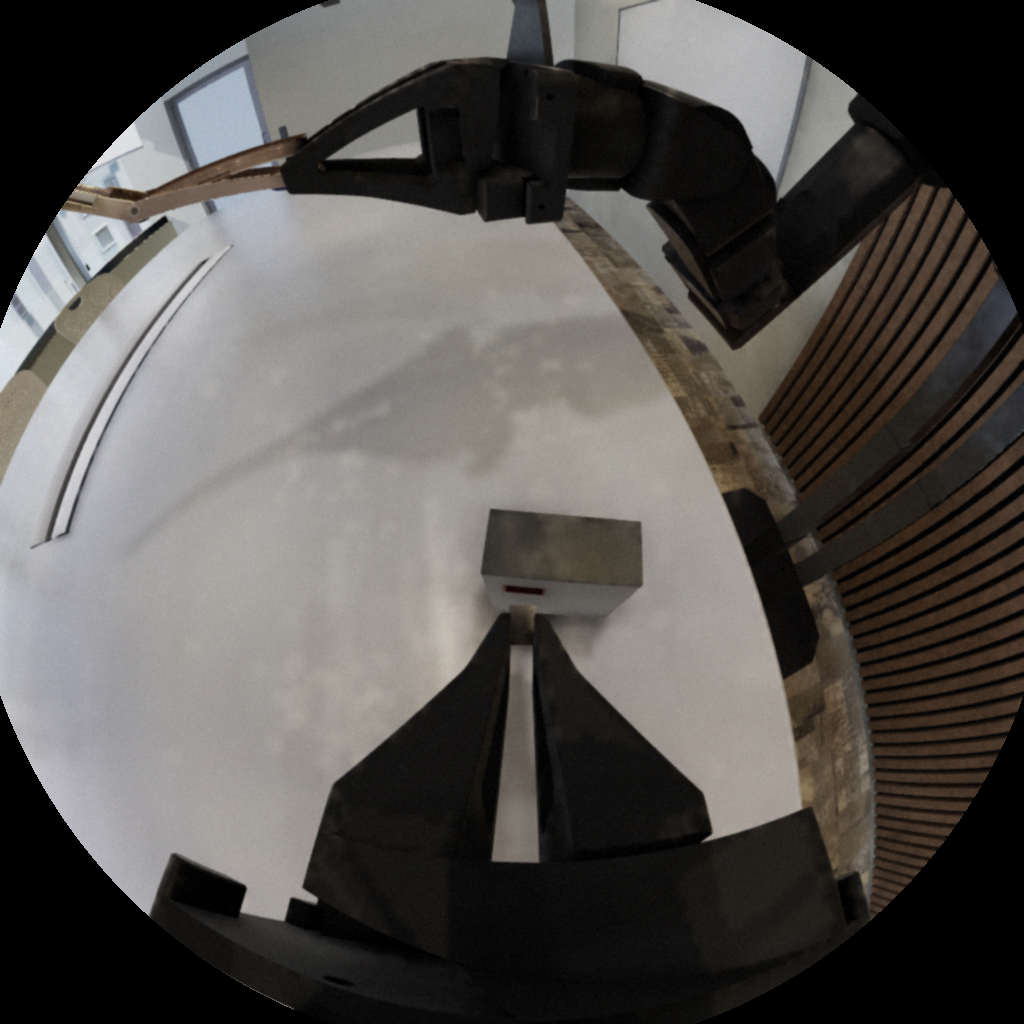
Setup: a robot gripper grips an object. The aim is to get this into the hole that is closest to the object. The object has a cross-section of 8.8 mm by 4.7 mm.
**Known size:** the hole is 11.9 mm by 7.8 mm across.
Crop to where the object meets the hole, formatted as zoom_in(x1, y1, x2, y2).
zoom_in(460, 560, 570, 670)
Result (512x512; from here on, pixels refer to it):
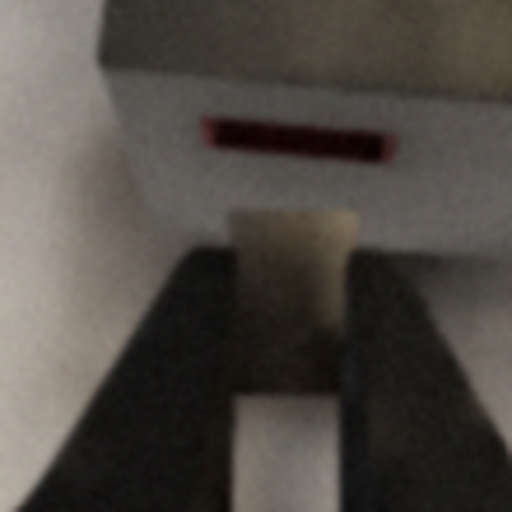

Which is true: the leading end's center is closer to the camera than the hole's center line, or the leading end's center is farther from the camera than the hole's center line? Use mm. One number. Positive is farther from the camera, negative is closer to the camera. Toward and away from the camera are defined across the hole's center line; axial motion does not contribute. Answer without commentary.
-2.6

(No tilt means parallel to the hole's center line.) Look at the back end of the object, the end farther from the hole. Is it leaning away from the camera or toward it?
Away

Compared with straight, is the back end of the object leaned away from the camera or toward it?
Away from the camera

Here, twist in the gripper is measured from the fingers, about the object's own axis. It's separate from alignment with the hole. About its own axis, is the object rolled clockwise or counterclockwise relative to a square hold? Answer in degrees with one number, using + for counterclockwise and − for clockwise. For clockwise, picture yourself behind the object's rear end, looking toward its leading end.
0
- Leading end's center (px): [292, 207]
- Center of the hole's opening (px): [298, 141]
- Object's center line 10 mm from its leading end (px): [289, 354]
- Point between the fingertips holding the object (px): [289, 316]
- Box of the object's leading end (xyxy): [224, 204, 359, 211]
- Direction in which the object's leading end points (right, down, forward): [0.02, -0.98, 0.18]
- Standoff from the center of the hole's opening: 5.3 mm
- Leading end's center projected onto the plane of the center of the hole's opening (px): [300, 132]
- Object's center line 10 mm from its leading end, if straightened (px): [277, 354]
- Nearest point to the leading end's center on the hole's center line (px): [291, 215]
